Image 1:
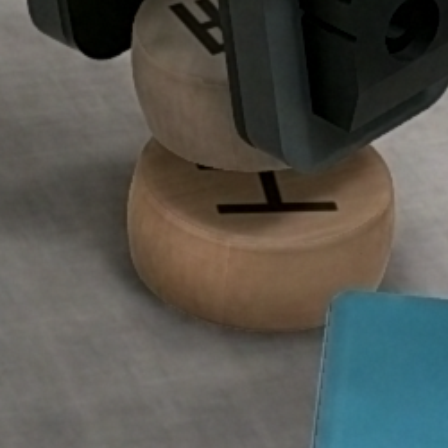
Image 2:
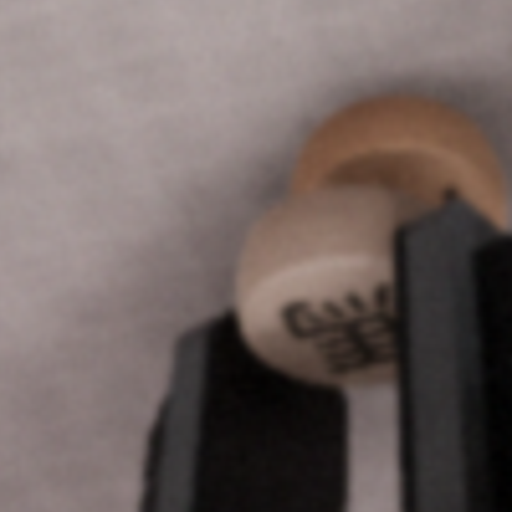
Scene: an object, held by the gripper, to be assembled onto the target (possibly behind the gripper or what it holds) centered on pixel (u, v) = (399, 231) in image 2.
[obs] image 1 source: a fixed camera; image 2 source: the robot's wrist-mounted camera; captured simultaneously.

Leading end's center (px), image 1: (272, 103)
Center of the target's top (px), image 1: (265, 170)
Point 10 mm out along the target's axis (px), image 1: (274, 81)
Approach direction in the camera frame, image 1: [-0.07, 0.85, 0.53]
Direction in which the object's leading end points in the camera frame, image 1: [0.12, 0.85, 0.52]
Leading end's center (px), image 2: (354, 252)
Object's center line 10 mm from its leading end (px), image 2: (354, 326)
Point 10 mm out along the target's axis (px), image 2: (402, 291)
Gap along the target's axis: 4 mm
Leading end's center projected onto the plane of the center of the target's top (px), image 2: (354, 228)
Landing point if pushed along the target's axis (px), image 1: (268, 140)

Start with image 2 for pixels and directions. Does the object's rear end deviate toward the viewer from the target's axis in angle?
No

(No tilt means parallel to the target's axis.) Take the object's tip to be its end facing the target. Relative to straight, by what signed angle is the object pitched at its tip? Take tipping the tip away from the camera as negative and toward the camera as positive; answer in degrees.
+11°

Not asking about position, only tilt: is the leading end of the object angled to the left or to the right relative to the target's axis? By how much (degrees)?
Right, 1 degree

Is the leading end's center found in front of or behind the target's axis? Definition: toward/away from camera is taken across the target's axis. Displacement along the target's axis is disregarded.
In front

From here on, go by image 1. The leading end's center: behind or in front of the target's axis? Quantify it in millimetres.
Behind, 5 mm

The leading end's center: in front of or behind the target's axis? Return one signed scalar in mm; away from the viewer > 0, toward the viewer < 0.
5
